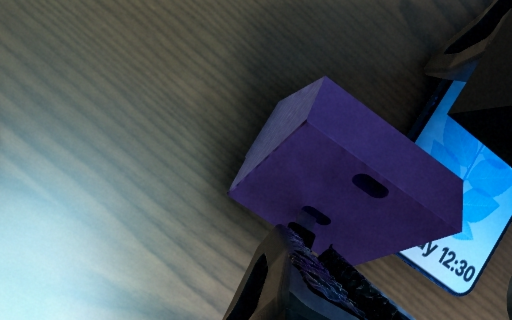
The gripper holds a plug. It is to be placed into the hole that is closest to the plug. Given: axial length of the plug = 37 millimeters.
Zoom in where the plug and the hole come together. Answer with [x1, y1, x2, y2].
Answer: [260, 160, 360, 260]
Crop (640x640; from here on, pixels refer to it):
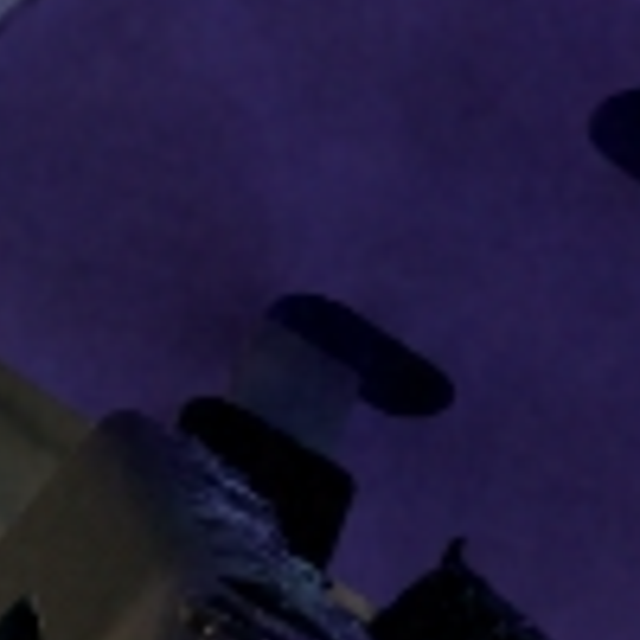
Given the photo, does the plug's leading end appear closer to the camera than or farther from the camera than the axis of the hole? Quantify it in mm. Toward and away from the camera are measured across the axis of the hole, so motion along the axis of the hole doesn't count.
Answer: 0 mm
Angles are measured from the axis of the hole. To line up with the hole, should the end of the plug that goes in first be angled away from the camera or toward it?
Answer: away
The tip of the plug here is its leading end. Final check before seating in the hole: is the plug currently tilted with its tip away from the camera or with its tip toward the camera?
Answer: It is tilted with its tip 10° toward the camera.
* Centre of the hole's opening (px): (358, 357)
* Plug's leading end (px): (307, 349)
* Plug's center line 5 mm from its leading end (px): (280, 420)
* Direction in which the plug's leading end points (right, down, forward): [0.40, -0.79, 0.46]
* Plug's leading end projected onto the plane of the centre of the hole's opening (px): (310, 342)
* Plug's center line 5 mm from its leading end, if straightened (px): (285, 415)
